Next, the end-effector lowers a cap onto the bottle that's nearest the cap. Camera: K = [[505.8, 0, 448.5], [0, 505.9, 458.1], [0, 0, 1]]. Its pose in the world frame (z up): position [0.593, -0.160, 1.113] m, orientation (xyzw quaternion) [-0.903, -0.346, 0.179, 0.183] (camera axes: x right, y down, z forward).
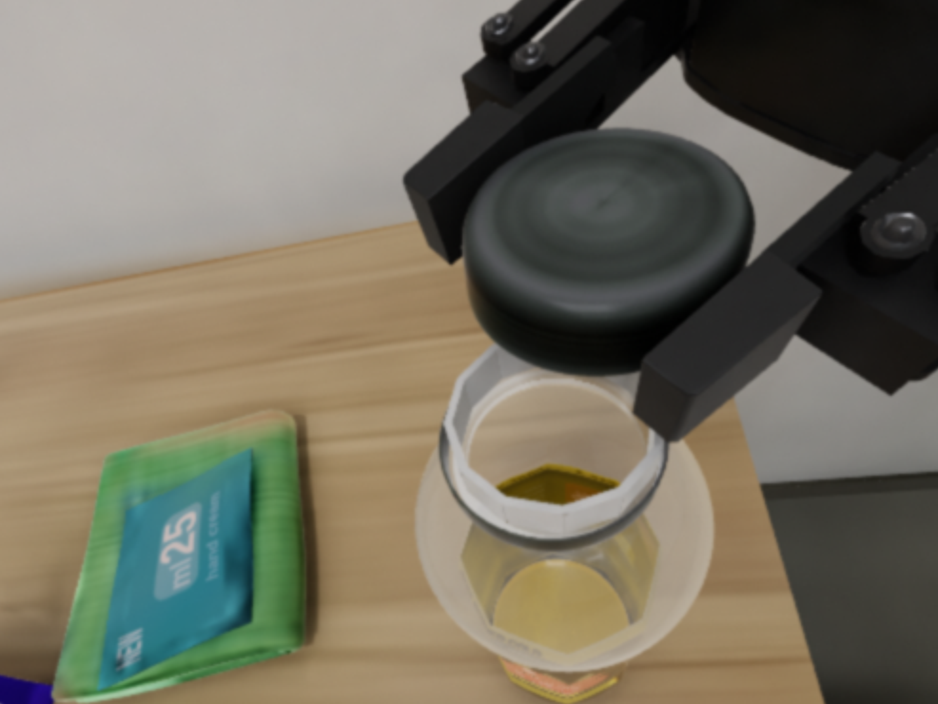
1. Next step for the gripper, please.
Tilt the cap's back end 2° to the left, pivoting on its lower end. Shift the cap 6.1 mm to the left and 20.7 mm toward the viewer. Then guide it straight on.
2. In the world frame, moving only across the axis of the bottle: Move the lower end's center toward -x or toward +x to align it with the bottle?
+x
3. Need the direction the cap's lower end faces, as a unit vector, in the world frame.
[-0.03, -0.03, -1.00]
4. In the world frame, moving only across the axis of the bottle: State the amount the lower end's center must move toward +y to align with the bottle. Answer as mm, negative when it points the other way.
-20.2
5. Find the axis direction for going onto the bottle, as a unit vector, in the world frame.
[0.00, 0.00, -1.00]
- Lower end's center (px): x=594, y=274
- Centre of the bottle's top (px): x=551, y=411
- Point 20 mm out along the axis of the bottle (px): x=548, y=327
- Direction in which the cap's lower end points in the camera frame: [0.16, 0.46, 0.87]
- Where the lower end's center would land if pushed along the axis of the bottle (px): x=591, y=312
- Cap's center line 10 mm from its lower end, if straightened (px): x=597, y=221
